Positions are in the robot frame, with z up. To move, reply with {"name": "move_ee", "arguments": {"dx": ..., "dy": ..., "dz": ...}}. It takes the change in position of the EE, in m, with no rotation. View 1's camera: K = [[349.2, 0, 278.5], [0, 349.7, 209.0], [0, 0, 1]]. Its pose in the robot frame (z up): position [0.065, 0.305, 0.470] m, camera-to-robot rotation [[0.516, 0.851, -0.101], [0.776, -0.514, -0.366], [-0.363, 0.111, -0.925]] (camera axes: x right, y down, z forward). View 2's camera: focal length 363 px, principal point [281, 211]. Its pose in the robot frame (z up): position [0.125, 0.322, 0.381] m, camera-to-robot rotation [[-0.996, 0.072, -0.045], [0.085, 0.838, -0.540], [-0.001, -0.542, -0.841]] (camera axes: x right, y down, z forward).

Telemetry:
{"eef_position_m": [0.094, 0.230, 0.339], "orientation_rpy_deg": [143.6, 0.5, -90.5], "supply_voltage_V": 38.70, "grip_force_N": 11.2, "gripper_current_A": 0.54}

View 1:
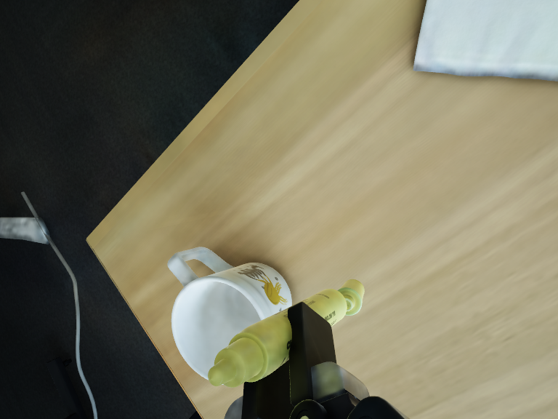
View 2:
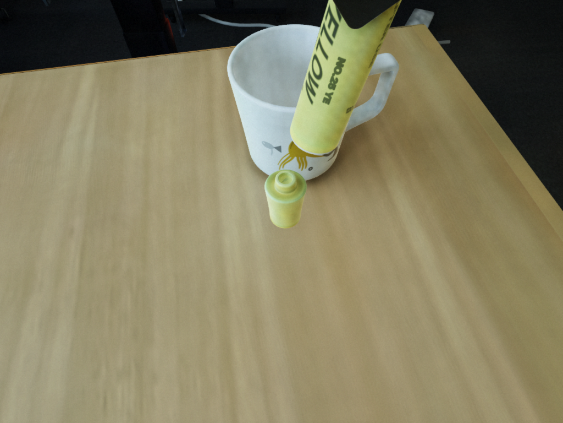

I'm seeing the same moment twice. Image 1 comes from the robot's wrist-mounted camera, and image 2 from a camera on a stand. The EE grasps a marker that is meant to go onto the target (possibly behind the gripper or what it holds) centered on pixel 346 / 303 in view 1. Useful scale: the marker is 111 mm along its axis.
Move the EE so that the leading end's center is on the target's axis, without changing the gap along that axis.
{"name": "move_ee", "arguments": {"dx": 0.010, "dy": -0.003, "dz": 0.000}}
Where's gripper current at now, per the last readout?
0.54 A
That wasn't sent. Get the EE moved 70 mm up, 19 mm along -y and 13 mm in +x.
{"name": "move_ee", "arguments": {"dx": 0.013, "dy": -0.019, "dz": 0.070}}
